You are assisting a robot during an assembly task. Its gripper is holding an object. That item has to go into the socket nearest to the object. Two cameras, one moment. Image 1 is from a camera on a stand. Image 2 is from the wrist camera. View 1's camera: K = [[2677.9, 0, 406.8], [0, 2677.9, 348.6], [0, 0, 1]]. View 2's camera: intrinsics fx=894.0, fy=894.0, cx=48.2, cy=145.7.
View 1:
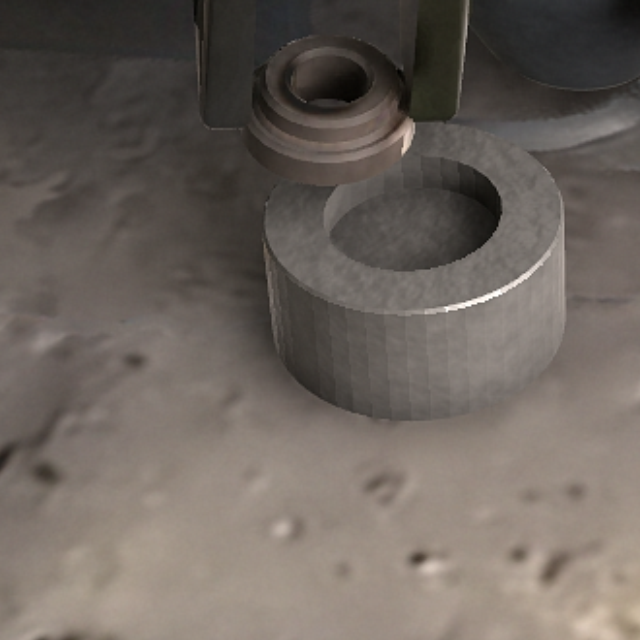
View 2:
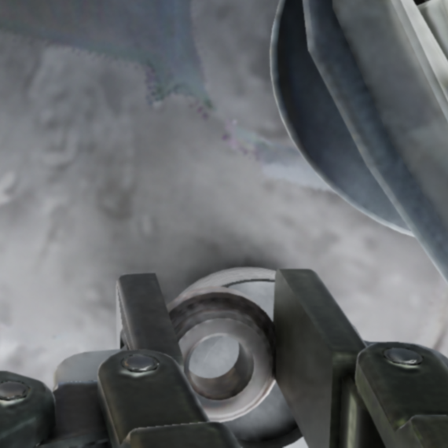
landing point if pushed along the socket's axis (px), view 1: (331, 178)
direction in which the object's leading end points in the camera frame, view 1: [-0.05, 0.68, 0.73]
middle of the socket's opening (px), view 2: (262, 386)
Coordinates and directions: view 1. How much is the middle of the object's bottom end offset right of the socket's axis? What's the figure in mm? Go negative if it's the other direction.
-11.4
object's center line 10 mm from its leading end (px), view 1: (329, 76)
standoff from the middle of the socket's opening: 9.1 mm
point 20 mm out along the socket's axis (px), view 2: (278, 414)
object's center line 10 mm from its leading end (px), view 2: (219, 366)
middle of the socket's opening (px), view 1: (412, 212)
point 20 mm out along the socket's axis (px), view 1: (405, 100)
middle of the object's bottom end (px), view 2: (209, 349)
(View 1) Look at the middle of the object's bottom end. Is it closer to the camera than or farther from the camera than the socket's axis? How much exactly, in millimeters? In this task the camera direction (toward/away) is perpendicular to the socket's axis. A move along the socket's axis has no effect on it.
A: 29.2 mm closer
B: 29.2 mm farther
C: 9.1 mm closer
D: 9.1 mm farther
D
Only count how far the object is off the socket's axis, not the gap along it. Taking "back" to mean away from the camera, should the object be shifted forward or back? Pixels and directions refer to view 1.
forward
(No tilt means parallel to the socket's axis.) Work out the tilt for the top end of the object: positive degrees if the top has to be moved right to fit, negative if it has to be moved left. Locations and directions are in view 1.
-5°
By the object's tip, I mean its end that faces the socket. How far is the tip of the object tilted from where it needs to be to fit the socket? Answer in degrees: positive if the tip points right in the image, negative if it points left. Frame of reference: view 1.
-5°
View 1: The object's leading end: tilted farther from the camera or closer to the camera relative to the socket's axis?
farther
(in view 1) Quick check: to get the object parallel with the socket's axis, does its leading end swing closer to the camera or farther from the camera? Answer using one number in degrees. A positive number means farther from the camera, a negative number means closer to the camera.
-6
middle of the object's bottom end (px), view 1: (327, 128)
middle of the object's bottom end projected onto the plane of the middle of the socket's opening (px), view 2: (206, 339)
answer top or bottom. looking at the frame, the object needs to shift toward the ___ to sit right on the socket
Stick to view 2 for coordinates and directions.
bottom
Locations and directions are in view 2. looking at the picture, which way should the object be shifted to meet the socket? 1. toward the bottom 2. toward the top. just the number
1
